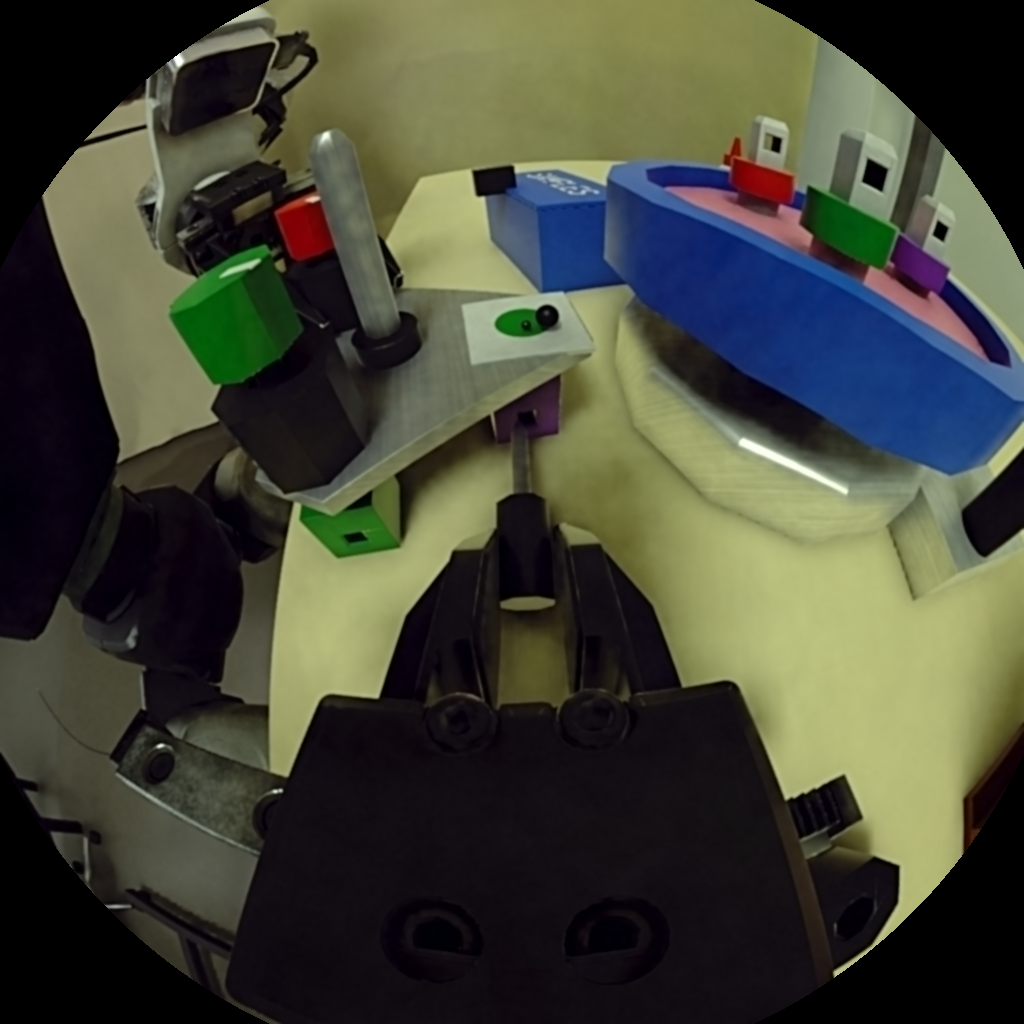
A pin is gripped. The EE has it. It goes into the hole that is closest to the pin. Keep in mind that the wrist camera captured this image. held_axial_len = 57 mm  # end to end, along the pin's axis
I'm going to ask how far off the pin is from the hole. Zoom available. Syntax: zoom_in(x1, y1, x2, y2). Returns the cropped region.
zoom_in(420, 350, 570, 500)
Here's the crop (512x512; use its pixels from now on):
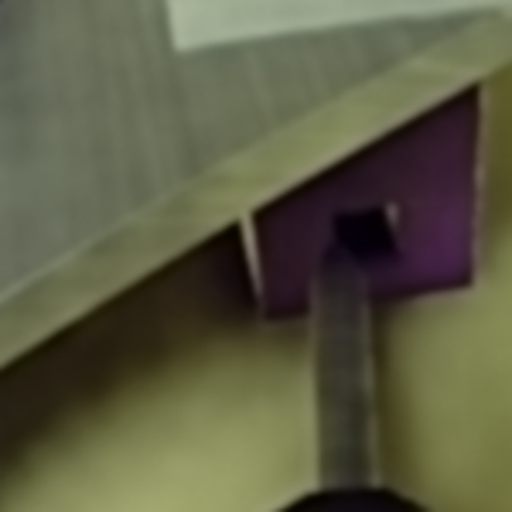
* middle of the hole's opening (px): (366, 236)
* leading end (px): (336, 247)
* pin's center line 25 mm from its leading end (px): (347, 482)
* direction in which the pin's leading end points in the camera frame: [-0.03, -0.89, 0.45]
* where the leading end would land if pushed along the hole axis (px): (329, 219)
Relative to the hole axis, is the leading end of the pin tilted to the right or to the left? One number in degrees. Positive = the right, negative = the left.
8
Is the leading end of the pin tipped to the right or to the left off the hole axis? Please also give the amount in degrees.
right, 8 deg
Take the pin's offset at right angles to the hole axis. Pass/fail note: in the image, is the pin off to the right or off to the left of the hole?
Off to the left
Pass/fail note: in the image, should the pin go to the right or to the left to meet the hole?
To the right
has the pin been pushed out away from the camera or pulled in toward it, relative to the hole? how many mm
pulled in toward the camera, 3.6 mm
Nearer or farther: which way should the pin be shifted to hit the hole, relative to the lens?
Farther
